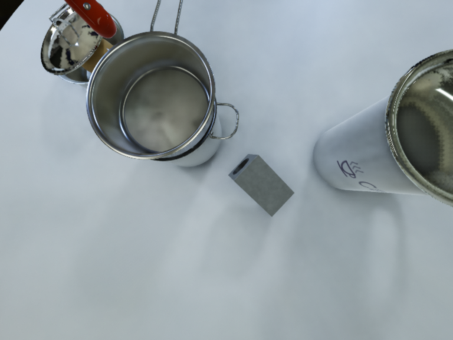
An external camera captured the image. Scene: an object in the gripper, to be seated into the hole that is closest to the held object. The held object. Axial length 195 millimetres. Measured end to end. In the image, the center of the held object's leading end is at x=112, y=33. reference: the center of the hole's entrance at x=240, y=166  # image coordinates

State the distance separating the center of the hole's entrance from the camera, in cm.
14.5 cm
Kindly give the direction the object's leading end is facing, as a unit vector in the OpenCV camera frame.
[0.71, 0.68, 0.20]
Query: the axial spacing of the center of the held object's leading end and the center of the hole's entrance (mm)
152.7 mm
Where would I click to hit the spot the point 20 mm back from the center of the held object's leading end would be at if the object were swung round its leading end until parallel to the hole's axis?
x=90, y=11
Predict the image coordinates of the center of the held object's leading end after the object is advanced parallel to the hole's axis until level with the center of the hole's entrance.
x=242, y=163
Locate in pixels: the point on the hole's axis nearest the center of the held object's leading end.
x=107, y=34
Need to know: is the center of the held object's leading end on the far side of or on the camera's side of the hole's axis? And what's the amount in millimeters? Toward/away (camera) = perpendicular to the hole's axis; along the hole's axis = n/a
Unclear from this view: somewhere between 3.0 mm to the camera's side and 14.0 mm to the far side. I'd look again from closer, or from another side.
